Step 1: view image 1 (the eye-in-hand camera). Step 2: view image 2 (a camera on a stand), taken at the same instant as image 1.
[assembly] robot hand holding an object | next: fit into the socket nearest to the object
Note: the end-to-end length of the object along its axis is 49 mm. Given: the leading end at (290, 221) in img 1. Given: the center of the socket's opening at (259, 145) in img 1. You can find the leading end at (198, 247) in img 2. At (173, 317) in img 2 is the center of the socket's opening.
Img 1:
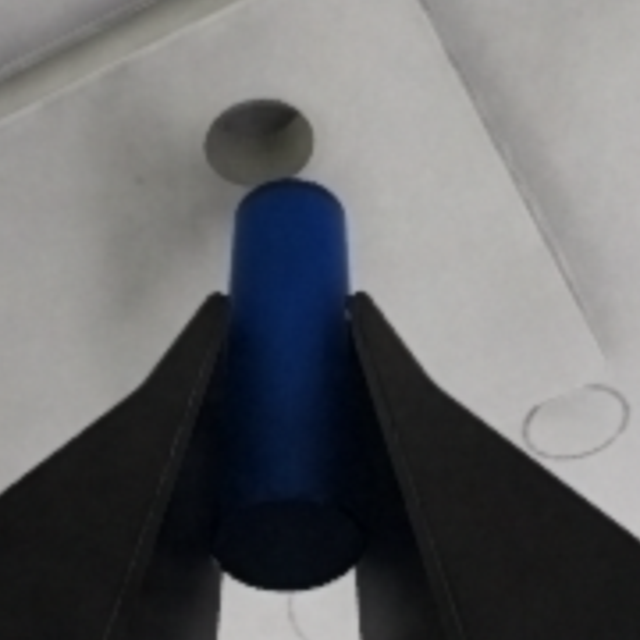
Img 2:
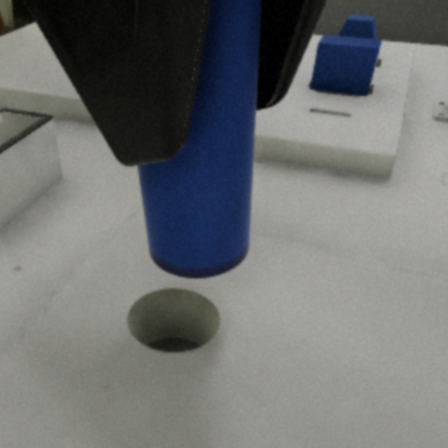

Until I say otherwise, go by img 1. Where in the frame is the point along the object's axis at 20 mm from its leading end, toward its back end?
(290, 326)
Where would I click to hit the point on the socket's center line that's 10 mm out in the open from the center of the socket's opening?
(264, 186)
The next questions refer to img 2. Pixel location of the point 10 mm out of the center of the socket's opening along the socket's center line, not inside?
(173, 274)
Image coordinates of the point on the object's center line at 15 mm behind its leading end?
(195, 162)
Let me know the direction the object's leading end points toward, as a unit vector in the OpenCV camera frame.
[0.09, 0.68, 0.72]
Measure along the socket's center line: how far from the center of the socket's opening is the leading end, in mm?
15.2 mm
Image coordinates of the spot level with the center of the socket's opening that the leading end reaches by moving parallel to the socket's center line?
(195, 316)
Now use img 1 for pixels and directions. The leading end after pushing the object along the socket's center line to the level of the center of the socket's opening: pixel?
(281, 156)
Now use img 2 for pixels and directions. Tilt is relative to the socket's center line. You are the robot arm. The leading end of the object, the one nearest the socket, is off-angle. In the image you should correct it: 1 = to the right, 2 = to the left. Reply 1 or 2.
2
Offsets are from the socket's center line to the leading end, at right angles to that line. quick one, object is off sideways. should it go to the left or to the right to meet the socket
to the left
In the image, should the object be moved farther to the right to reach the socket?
No
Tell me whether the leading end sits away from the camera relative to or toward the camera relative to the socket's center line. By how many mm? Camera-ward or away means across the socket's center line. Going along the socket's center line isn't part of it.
0.5 mm away
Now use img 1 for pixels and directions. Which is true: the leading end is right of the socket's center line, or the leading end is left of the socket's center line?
Right
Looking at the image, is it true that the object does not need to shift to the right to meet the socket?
Yes
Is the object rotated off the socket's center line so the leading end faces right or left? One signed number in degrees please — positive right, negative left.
5
